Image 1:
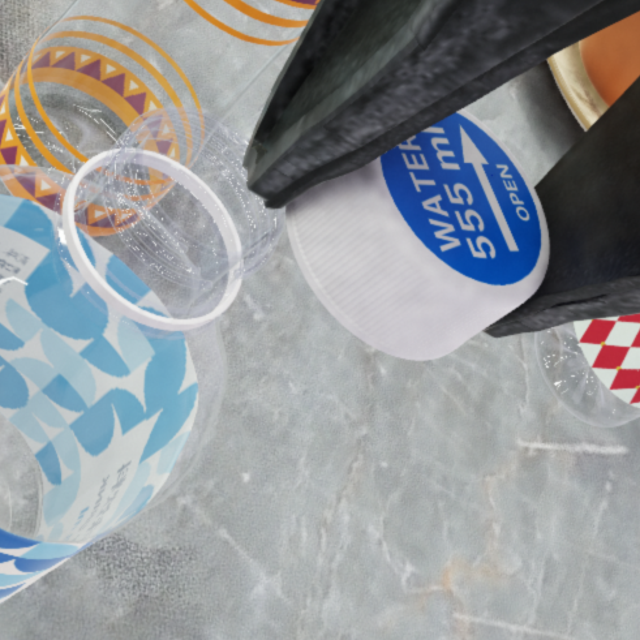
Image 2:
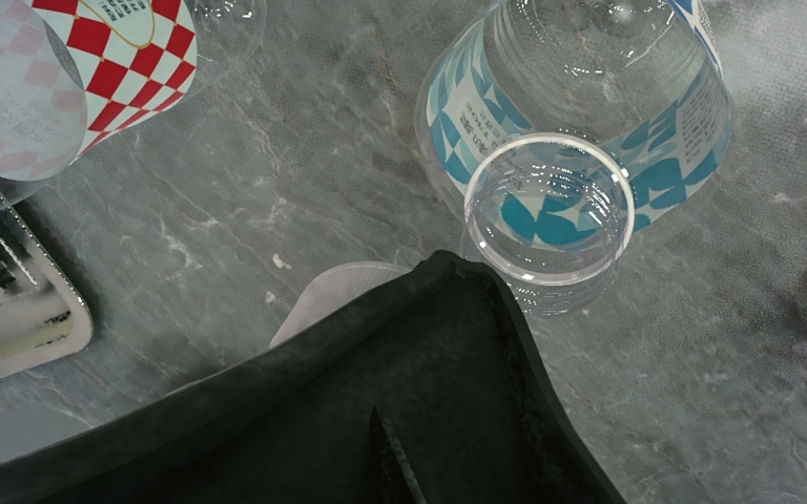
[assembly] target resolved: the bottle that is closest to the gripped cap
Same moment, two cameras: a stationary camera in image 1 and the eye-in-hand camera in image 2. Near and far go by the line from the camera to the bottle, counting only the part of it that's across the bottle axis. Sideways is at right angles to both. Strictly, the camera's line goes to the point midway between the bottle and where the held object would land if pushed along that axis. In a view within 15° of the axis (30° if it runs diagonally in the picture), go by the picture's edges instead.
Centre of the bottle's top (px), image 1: [211, 183]
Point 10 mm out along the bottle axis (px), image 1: [251, 144]
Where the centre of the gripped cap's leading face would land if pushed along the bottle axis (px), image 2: [414, 285]
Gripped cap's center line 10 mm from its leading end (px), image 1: [436, 211]
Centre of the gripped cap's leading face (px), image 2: [385, 344]
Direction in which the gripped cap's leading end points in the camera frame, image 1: [-0.52, 0.42, 0.74]
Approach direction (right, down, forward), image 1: [-0.52, 0.42, 0.74]
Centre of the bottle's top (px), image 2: [532, 256]
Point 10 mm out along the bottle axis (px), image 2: [523, 290]
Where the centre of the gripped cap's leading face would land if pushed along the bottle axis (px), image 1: [304, 311]
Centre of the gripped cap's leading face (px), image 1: [383, 252]
